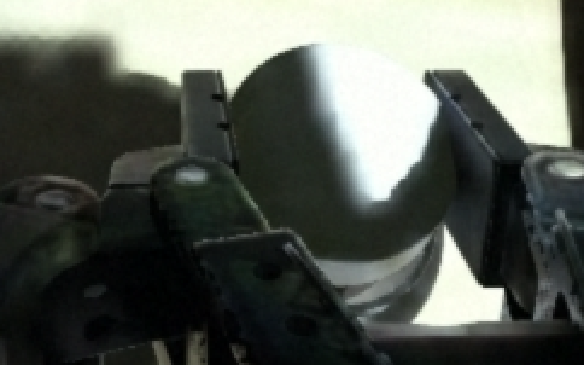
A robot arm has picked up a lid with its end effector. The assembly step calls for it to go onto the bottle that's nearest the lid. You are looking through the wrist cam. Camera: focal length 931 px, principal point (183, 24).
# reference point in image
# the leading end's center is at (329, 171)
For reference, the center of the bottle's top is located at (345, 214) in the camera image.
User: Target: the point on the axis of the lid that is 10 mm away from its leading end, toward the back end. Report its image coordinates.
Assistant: (338, 148)

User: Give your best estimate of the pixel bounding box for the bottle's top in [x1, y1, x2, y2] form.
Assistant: [251, 119, 438, 315]

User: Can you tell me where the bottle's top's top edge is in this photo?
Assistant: (341, 119)

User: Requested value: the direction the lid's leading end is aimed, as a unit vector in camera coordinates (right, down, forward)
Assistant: [-0.02, 0.52, 0.86]

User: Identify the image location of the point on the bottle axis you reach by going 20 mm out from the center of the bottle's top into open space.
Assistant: (376, 205)

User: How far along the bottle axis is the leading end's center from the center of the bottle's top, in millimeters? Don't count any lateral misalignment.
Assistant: Hard to tell from nearly end-on: probably 5 to 23 mm. A look from the side would help.

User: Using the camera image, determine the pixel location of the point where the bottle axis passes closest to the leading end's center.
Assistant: (357, 210)

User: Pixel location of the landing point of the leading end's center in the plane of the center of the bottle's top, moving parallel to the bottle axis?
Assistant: (318, 176)

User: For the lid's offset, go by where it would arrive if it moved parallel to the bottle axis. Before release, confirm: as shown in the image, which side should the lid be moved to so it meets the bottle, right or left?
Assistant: Right

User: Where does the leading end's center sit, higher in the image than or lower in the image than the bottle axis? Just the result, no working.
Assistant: higher

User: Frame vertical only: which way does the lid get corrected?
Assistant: Toward the bottom

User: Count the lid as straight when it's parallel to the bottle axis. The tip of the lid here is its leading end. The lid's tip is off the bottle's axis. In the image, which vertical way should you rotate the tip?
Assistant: Up
